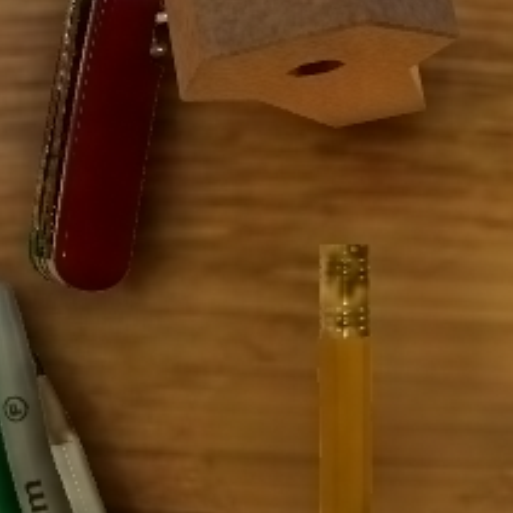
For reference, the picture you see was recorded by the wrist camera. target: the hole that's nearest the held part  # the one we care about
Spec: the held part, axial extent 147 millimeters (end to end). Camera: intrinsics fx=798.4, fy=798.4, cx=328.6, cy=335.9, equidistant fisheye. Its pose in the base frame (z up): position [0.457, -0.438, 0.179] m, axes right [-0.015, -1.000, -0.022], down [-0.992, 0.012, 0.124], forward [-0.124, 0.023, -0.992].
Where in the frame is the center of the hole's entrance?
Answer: (315, 68)
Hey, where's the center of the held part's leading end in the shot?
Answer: (345, 245)
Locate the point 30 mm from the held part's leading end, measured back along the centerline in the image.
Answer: (345, 445)
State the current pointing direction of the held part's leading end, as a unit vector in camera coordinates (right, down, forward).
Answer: [-0.01, -1.00, -0.09]
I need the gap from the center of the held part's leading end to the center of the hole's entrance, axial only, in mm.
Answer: 25.8 mm
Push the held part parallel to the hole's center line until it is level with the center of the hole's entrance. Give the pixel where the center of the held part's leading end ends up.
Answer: (313, 75)
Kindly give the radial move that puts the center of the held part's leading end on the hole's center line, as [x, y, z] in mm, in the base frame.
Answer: [0.1, -0.5, 4.4]
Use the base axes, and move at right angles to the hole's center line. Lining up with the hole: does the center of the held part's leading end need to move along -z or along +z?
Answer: +z
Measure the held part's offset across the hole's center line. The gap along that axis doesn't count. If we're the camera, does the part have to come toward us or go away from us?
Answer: toward us
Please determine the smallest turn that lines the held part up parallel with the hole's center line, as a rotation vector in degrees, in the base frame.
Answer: [0, -2, 10]
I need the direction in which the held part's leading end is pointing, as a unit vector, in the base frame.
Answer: [1.00, -0.01, -0.04]
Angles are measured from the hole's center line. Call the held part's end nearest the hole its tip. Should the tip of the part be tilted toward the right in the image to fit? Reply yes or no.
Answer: no
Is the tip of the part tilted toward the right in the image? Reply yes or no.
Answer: yes
